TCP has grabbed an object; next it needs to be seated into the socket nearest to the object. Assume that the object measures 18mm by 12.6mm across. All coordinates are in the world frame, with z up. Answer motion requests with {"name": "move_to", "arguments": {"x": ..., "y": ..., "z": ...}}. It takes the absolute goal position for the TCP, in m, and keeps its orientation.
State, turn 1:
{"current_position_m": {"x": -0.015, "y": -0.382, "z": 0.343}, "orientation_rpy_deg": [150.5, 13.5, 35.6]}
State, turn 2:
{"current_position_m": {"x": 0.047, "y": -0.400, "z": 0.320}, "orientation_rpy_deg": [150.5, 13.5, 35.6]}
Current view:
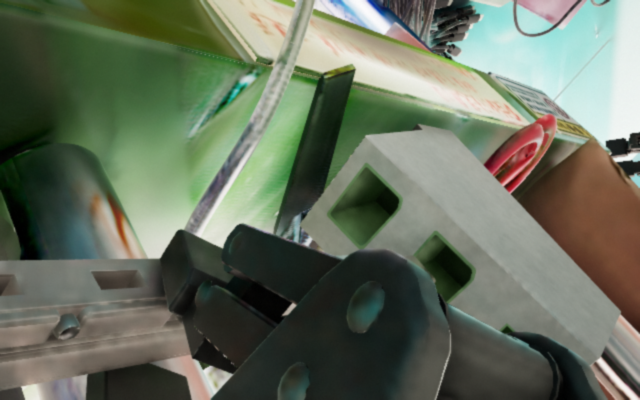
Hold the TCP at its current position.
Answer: {"name": "move_to", "arguments": {"x": 0.047, "y": -0.400, "z": 0.320}}
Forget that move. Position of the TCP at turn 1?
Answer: {"x": -0.015, "y": -0.382, "z": 0.343}
